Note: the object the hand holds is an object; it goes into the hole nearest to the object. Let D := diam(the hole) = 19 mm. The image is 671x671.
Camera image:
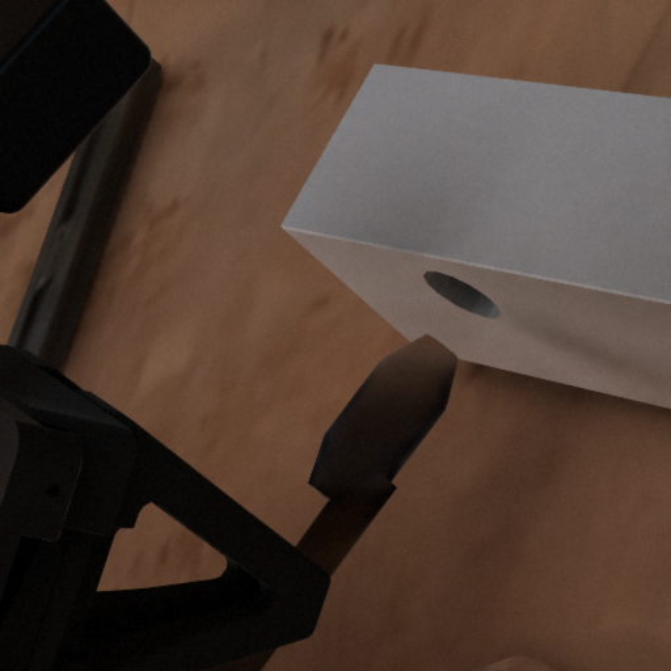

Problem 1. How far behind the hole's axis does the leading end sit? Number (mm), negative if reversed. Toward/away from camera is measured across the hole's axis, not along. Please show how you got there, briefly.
Leading end at [441, 346], hole at [462, 294]
Gap along the axis ≈ 12.1 mm
Pushed straight in, it lands at [468, 298]
Its miss has a component of 0.6 px away from the viewer
Scale that way ≈ 1.28 px/mm
Offset = 0.6 / 1.28 = 0.5 mm
Final answer: 0.5

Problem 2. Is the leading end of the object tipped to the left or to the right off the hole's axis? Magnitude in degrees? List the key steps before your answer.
Leading end at [441, 346]
30 mm back along its center line: [359, 457]
If it were straight, that would be at [376, 464]
The difference has a component of 18.0 px to the left
At about 4.67 px/mm, that's 18.0 / 4.67 = 3.9 mm
Its back end leans asin(3.9 / 30) = 7° that way, so its leading end points to the right
Final answer: Right, 7°

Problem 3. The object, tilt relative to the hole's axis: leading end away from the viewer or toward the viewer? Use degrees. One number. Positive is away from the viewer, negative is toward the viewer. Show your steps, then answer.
If it were straight, the object would be seen about 75° from end-on
It's seen about 83° from end-on
Its back end leans 83 - 75 = 8° away from the viewer, so its leading end points toward the viewer
Final answer: -8
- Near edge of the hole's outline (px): [468, 284]
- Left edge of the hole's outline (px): [423, 273]
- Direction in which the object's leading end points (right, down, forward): [0.59, -0.80, 0.09]
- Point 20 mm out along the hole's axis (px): [418, 373]
